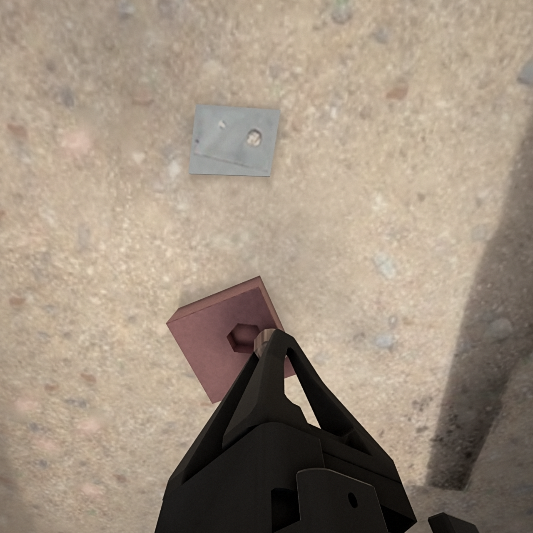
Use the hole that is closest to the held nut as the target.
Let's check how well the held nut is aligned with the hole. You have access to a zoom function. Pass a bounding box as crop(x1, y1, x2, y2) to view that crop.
crop(220, 270, 350, 400)
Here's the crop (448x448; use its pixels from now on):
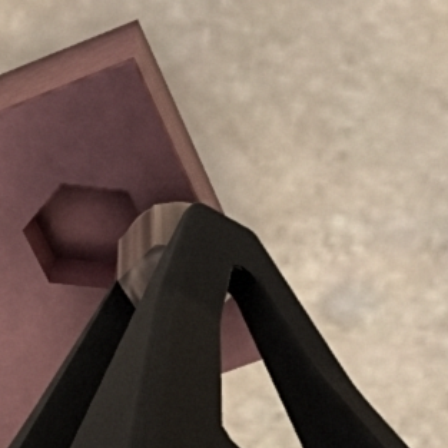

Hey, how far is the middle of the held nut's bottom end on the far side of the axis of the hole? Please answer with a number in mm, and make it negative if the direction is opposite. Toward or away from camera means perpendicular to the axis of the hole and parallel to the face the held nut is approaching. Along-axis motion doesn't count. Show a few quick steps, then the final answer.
Leading end at (176, 238), hole at (87, 237)
Gap along the axis ≈ 12.8 mm
Pushed straight in, it lands at (175, 204)
Its miss has a component of 38.8 px nearer to the camera
Scale that way ≈ 4.35 px/mm
Offset = 38.8 / 4.35 = 8.9 mm
Answer: -8.9

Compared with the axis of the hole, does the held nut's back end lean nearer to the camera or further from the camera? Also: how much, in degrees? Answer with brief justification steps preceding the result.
If it were straight, the held nut would be seen about 31° from end-on
It's seen about 47° from end-on
Its back end leans 47 - 31 = 16° further from the camera, so its leading end points nearer to the camera
Answer: 16° further

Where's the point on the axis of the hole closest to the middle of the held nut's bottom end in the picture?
(81, 273)

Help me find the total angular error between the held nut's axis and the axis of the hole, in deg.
15
